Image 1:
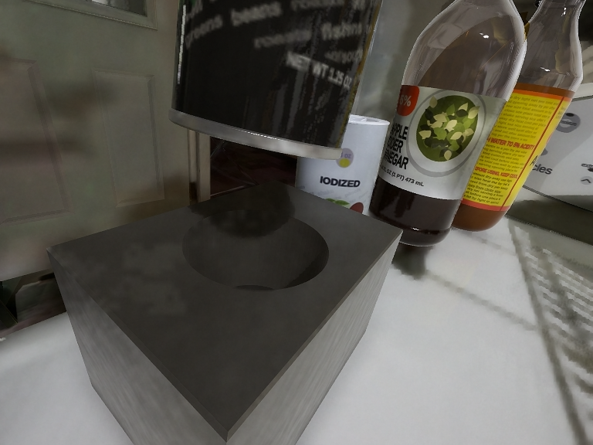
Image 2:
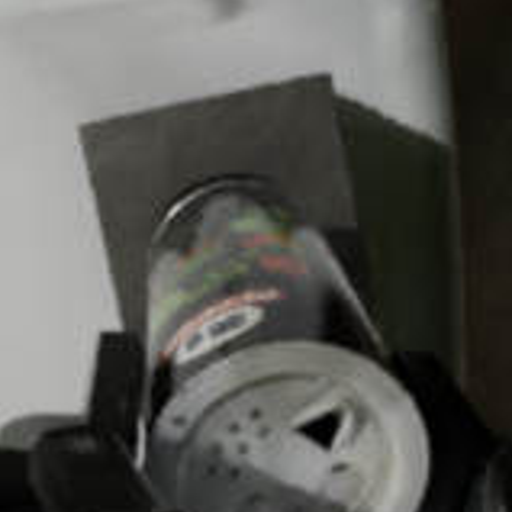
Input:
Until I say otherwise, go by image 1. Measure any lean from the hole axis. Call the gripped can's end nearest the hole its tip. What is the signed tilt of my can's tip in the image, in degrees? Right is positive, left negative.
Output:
-6°
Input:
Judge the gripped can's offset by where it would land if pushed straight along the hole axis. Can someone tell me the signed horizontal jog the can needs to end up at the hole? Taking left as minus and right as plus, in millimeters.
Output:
+2 mm
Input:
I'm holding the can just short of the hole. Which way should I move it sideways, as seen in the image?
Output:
Right.
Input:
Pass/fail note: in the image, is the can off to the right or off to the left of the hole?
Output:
Off to the left
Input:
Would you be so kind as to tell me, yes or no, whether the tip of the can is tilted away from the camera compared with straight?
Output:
No
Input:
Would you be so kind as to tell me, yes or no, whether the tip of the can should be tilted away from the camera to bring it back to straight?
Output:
Yes
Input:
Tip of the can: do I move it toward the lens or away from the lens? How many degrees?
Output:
Away from the lens, 7°
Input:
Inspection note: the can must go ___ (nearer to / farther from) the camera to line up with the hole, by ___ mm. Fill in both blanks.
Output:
Farther from, 2 mm
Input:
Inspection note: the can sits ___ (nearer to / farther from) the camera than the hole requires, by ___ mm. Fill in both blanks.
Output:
Nearer to, 2 mm
